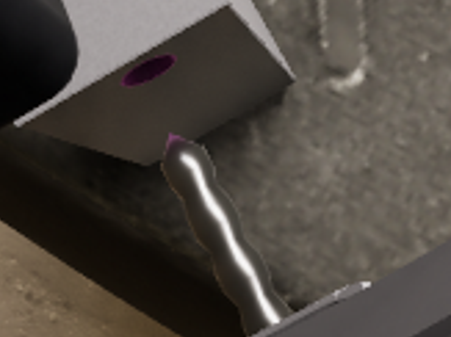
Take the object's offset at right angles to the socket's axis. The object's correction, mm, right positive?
1.9 mm
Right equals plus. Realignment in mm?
1.9 mm
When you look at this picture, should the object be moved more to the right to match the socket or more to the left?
right
